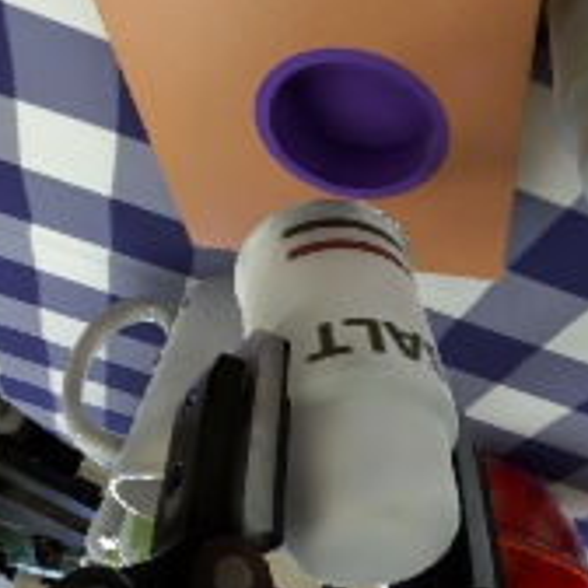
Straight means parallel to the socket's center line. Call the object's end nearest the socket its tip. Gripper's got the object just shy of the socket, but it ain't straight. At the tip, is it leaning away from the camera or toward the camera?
Away

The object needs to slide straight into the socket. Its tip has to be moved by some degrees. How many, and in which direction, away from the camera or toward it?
20 degrees, toward the camera.

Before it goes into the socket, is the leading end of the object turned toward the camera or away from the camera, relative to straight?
away

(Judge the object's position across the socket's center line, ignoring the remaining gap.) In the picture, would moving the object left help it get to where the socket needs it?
Yes

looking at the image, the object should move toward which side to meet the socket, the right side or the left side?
the left side

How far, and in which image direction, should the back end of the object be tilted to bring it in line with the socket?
16° to the left

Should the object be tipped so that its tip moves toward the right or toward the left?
Its tip should move toward the right.

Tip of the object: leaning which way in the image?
Left

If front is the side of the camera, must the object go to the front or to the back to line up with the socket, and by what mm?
To the front, 13.3 mm.

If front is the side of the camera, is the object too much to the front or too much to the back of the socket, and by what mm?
Too much to the back, 13.3 mm.

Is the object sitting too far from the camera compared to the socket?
Yes
